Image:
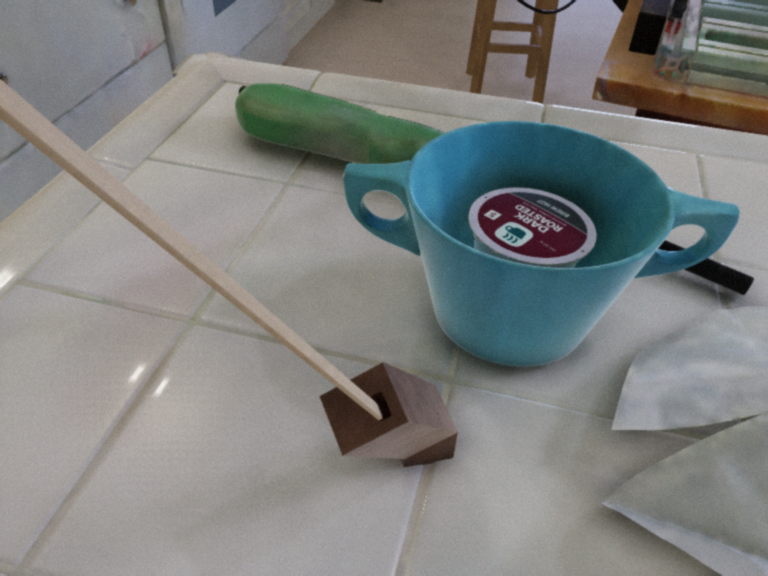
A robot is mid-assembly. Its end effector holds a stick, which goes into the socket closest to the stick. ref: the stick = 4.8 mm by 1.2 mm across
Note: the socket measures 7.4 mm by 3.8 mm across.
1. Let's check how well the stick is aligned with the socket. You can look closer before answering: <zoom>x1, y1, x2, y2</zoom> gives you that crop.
<zoom>300, 330, 450, 480</zoom>
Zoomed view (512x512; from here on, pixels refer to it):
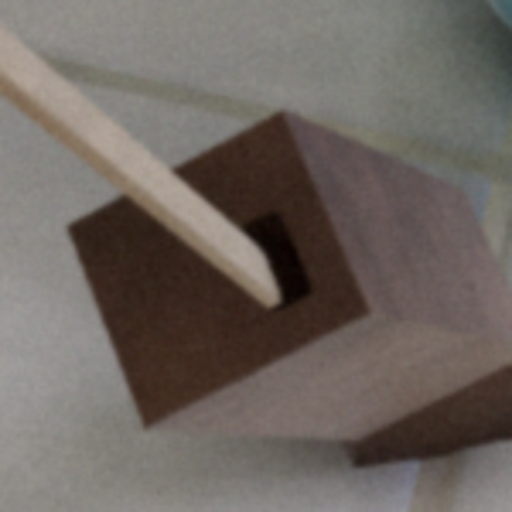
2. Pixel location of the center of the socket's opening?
(275,260)
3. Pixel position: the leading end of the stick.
(265,279)
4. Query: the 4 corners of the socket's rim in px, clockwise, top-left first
(236,229), (277,207), (314,292), (272,314)
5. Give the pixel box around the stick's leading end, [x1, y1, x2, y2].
[248, 248, 282, 310]
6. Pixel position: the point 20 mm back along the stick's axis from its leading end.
(167,197)
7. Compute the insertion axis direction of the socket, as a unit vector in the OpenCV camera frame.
[0.34, 0.26, 0.90]
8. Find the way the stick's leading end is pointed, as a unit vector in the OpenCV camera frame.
[0.31, 0.43, 0.85]
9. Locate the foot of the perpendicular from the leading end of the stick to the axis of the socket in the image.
(217,245)
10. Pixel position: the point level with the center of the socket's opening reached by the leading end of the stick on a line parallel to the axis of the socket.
(320,291)
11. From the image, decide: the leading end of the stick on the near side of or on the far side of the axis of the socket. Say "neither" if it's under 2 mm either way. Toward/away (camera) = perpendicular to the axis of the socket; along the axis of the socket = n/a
near side
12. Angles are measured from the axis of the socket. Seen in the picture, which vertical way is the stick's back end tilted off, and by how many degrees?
Up, 10°
